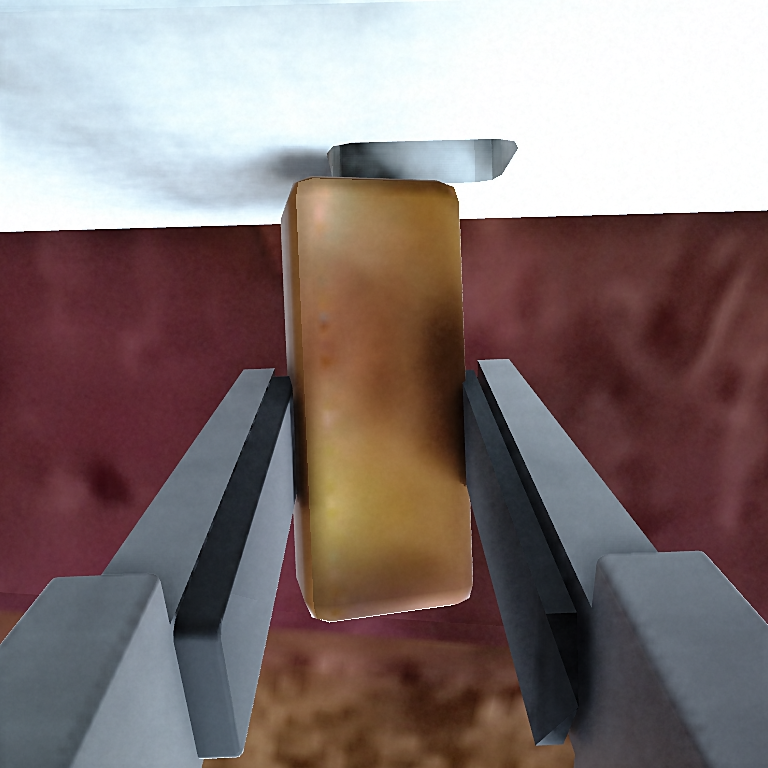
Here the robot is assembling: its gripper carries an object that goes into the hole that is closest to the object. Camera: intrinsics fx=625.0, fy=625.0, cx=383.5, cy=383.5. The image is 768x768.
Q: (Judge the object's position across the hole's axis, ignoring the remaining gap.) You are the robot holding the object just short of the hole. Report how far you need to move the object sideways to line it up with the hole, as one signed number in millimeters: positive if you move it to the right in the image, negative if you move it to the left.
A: +7.0 mm

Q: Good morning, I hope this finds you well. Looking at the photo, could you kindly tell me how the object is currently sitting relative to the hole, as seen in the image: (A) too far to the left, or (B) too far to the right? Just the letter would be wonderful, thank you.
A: A
